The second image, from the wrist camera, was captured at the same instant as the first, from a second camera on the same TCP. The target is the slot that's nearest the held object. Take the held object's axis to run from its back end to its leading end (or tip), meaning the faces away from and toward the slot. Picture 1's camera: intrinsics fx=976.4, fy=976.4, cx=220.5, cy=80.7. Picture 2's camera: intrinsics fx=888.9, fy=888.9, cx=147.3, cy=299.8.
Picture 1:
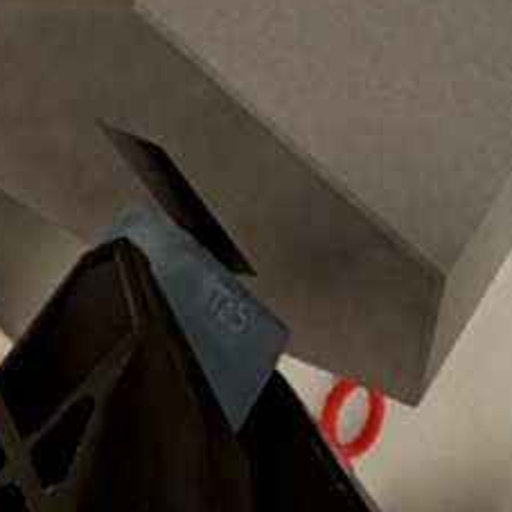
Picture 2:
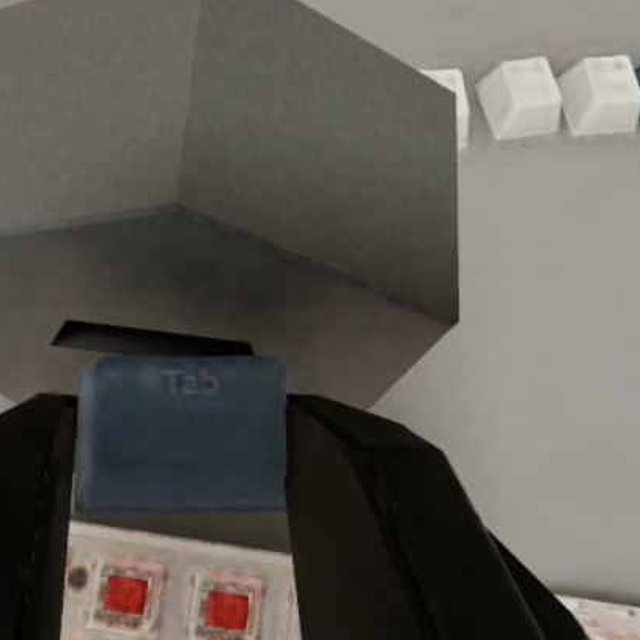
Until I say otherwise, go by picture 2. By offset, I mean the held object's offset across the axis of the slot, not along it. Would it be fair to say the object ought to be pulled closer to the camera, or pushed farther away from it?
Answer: pushed
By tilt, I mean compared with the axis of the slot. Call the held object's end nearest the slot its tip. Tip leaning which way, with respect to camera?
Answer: Toward the camera.
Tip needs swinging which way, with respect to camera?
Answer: Away from the camera.
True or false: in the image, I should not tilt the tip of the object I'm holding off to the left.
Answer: True
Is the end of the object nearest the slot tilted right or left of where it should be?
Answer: left
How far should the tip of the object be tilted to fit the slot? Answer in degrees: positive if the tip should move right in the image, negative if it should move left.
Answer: +8°
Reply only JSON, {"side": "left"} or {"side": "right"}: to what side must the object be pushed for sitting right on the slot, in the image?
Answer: {"side": "left"}
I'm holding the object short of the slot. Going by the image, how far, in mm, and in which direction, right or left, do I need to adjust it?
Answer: 4 mm, left
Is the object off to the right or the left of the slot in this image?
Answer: The right
